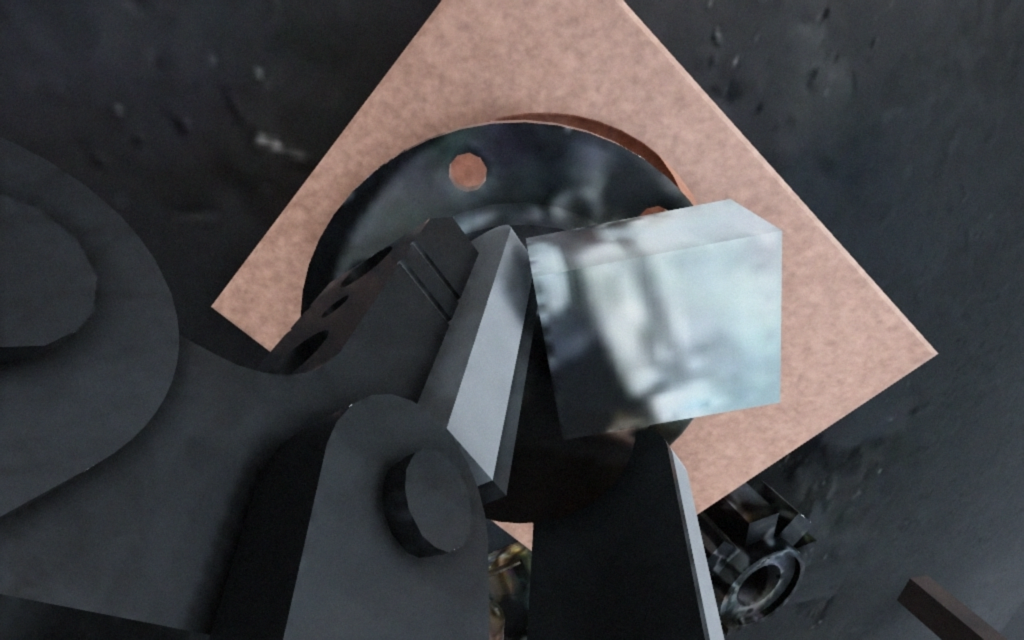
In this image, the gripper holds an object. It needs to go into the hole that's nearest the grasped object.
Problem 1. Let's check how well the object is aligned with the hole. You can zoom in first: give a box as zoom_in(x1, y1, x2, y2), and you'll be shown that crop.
zoom_in(300, 0, 930, 630)
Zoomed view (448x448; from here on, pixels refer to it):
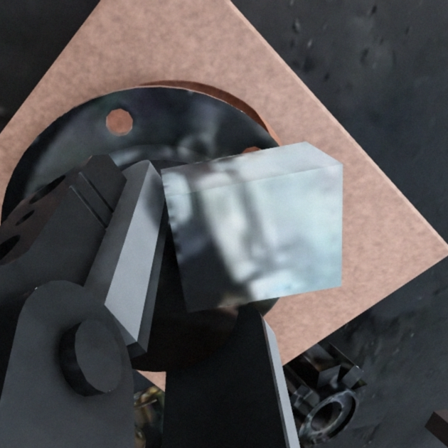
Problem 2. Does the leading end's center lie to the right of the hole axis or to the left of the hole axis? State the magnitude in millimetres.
3.5 mm left
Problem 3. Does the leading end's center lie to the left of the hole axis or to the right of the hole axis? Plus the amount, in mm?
3.5 mm left
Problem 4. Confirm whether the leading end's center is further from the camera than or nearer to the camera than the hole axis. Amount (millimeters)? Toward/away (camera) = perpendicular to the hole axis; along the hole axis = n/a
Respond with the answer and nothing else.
2.9 mm nearer
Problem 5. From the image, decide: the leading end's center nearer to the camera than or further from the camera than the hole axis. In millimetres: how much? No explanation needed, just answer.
2.9 mm nearer
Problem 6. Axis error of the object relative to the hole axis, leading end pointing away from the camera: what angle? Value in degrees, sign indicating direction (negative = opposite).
0
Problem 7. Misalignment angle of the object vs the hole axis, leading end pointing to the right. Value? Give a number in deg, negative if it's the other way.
-6
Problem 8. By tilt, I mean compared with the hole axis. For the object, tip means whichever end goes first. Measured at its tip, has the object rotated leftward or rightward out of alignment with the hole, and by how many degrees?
Leftward, 6°
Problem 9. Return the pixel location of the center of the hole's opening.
(170,207)
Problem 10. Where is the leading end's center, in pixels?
(153,237)
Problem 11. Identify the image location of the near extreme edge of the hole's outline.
(187,80)
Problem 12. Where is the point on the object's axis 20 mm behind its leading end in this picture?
(157,282)
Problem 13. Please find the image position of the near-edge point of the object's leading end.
(171,85)
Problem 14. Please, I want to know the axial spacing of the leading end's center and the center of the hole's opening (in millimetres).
28.6
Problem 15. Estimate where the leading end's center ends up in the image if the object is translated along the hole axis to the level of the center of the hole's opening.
(160,197)
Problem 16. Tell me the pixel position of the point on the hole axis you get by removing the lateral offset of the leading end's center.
(166,250)
